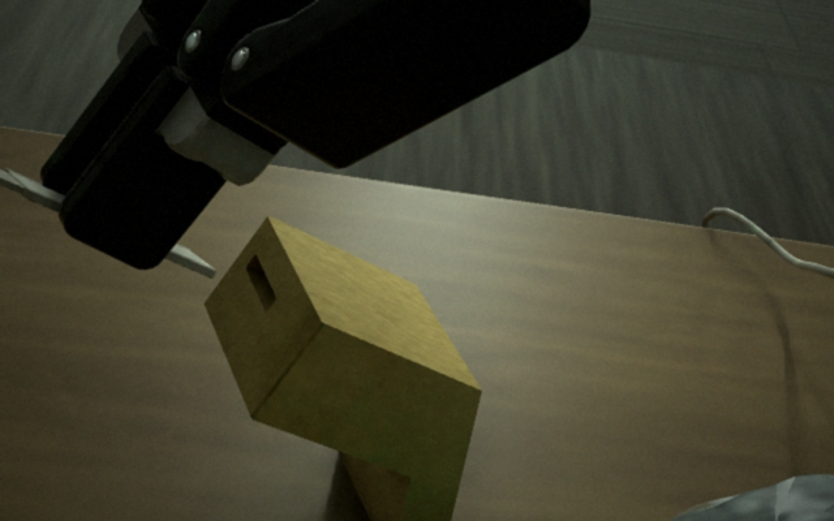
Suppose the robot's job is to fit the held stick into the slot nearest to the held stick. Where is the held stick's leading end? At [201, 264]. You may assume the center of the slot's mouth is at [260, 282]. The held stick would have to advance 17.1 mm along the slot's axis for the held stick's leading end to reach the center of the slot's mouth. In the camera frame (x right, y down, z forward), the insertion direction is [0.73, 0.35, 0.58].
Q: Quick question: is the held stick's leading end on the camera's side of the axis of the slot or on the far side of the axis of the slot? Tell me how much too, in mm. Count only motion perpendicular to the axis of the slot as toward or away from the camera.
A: camera's side, 4 mm
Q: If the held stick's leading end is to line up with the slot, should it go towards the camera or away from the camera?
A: away
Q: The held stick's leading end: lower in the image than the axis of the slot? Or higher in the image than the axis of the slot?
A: lower
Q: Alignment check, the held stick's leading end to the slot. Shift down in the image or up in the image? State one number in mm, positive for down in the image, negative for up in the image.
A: -1
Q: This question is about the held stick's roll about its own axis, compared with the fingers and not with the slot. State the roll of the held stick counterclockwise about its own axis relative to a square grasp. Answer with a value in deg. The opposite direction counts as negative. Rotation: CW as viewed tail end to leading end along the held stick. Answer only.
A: 16
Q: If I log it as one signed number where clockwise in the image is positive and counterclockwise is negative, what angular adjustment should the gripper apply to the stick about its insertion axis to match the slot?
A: 17°
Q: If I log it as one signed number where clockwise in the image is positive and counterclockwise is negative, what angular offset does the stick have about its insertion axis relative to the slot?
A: -17°
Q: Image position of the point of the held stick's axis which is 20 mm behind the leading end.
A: [120, 229]
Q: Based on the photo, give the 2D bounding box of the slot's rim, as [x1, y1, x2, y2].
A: [245, 253, 277, 312]
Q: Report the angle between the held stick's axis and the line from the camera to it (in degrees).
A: 61°
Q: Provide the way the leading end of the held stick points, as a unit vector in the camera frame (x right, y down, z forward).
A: [0.72, 0.35, 0.60]
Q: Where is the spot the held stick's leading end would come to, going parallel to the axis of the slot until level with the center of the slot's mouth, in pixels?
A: [267, 292]
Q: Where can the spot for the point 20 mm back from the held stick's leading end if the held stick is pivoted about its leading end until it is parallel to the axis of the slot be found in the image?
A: [119, 229]
